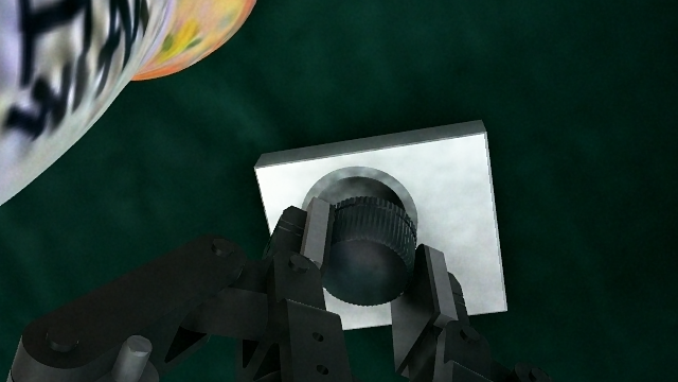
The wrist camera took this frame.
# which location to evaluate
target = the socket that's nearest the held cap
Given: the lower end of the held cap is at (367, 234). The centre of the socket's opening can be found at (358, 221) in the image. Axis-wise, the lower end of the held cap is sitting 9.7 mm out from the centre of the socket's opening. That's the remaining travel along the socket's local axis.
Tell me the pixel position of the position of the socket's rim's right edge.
(406, 227)

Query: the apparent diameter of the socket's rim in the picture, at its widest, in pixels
96

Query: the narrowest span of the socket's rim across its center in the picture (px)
88

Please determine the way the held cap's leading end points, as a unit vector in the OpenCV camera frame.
[0.13, -0.60, 0.79]

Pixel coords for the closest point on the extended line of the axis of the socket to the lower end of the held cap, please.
(356, 234)

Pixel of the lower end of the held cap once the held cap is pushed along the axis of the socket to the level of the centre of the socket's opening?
(369, 222)

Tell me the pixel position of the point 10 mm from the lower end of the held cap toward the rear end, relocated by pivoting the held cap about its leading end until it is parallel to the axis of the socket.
(366, 249)

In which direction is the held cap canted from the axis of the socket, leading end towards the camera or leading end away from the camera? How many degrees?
16° towards

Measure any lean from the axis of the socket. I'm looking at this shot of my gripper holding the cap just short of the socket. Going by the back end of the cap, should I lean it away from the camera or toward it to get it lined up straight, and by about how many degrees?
Toward the camera, 16°
